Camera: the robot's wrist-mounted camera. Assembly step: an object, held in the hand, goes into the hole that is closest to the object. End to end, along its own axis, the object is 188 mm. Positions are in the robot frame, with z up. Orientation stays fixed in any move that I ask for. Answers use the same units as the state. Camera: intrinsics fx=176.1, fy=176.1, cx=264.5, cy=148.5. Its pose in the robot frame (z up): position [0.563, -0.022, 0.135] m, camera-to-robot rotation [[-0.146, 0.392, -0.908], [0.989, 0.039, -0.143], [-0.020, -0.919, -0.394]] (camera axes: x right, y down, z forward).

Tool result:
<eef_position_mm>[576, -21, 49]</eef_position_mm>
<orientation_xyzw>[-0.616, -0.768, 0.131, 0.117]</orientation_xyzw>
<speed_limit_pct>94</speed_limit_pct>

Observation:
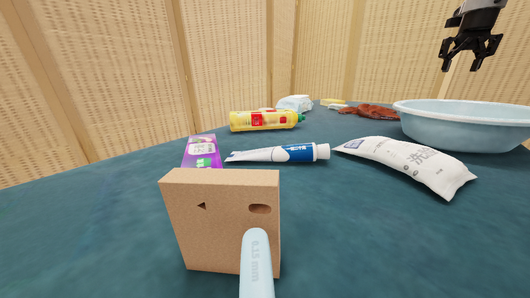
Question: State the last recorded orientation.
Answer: [-0.616, -0.768, 0.131, 0.117]
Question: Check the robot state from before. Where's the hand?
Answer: [576, -21, 49]
